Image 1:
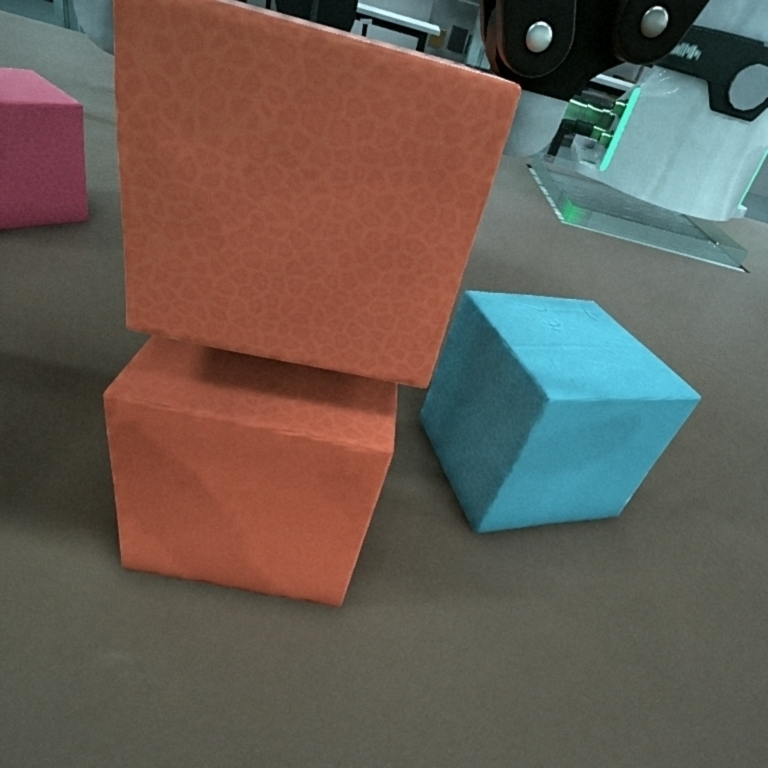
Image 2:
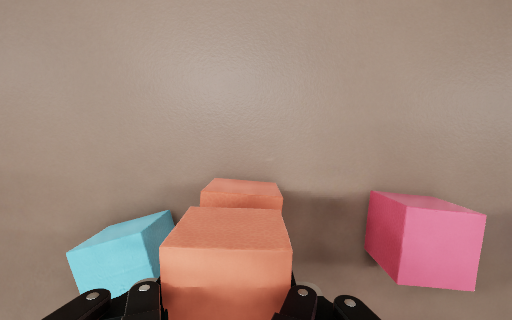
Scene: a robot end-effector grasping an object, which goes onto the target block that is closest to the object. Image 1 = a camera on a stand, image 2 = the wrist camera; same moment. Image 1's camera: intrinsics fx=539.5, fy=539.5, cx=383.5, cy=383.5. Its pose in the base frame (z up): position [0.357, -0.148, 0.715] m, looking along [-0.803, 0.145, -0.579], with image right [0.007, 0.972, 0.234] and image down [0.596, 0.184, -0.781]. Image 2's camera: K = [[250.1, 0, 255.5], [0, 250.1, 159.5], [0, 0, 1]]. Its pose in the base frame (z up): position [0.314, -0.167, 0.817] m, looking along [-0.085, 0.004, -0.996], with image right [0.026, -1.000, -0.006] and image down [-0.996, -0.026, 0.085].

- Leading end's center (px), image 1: (296, 302)
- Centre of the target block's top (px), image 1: (285, 342)
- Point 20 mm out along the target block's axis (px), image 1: (296, 270)
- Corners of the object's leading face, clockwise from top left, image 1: (200, 236), (408, 280), (427, 391), (121, 335)
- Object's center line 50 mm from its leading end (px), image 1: (333, 77)
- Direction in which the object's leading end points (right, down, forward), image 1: [-0.23, 0.82, 0.53]
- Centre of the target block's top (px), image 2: (237, 236)
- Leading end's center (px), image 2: (235, 247)
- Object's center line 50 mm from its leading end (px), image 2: (226, 297)
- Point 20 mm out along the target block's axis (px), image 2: (235, 247)
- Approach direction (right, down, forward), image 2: [0.01, -0.09, 1.00]
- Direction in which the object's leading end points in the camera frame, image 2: [0.00, -0.14, 0.99]
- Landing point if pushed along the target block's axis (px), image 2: (236, 242)
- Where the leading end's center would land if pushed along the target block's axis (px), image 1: (291, 333)

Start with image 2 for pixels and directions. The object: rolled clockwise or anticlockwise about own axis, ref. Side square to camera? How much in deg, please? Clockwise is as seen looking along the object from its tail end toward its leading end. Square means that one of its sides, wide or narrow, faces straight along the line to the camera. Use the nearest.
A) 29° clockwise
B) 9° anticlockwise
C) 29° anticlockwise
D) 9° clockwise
B

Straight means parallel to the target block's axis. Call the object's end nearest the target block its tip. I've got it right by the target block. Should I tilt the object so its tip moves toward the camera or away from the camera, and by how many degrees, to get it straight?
Tip away from the camera, 3°

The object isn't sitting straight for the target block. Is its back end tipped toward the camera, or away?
Away

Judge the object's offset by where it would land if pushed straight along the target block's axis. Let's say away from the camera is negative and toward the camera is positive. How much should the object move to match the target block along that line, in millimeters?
+5.0 mm

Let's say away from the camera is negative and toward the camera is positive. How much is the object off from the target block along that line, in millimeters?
-5.0 mm

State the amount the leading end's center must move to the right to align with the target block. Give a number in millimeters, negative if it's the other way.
0.1

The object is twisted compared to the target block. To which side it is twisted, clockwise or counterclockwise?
Counterclockwise

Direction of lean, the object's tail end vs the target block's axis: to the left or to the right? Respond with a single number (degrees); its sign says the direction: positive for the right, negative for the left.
1
